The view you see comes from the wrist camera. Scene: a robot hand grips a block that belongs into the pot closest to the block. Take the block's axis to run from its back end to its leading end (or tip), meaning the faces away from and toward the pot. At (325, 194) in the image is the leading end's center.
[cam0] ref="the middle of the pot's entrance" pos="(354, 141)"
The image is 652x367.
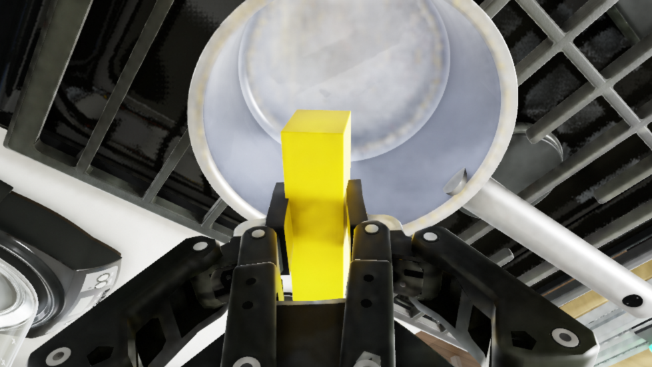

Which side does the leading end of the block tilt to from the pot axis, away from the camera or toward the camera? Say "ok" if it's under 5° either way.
Away
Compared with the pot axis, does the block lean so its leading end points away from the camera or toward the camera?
Away
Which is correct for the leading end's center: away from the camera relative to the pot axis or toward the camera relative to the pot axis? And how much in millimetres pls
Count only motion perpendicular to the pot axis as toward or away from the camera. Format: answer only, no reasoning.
Away, 13 mm
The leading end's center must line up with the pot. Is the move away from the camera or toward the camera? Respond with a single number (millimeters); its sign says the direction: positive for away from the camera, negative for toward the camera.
-13
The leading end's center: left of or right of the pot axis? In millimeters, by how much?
Left, 16 mm
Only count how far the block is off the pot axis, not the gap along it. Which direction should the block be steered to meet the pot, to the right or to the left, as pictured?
It should be steered to the right.
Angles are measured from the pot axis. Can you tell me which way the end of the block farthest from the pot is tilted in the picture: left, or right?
Left
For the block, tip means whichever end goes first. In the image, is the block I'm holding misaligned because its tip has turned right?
Yes
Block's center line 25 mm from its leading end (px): (316, 223)
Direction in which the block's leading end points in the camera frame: [0.13, -0.46, 0.88]
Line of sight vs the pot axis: 34.5°
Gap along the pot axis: 23 mm
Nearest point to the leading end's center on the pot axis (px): (357, 169)
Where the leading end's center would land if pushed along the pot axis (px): (324, 165)
